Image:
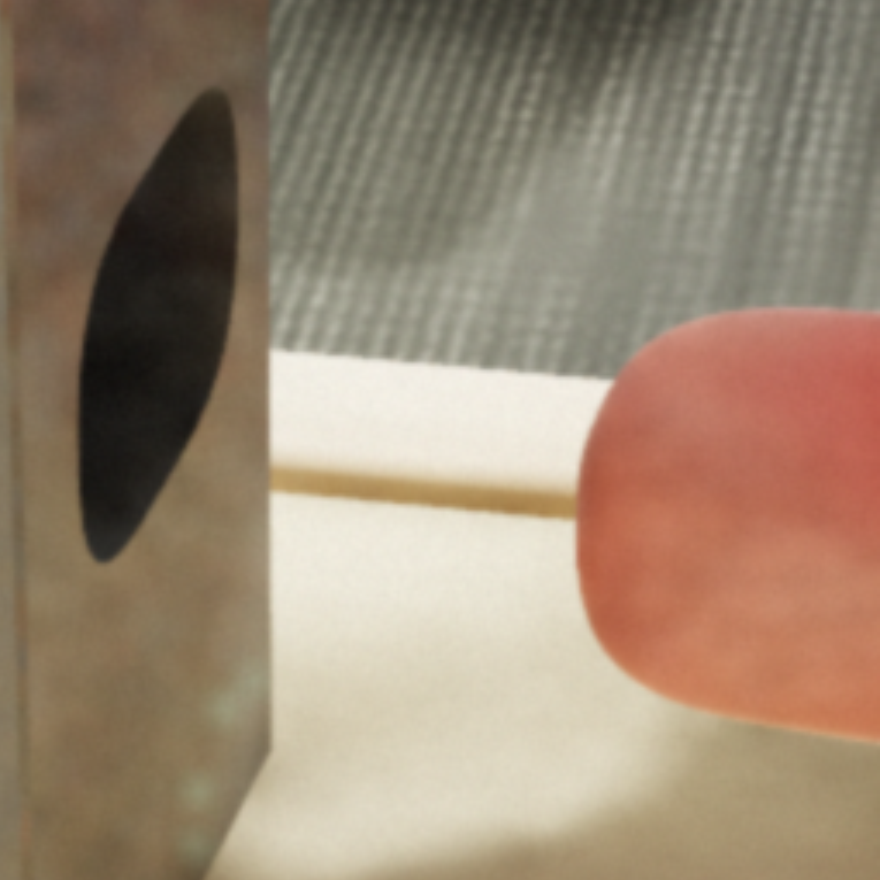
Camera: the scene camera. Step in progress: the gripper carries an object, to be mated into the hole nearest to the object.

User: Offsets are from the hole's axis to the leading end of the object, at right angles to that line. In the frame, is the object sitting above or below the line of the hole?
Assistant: Below
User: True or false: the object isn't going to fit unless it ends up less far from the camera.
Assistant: True
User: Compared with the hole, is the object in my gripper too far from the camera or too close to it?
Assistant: It's too far from the camera.
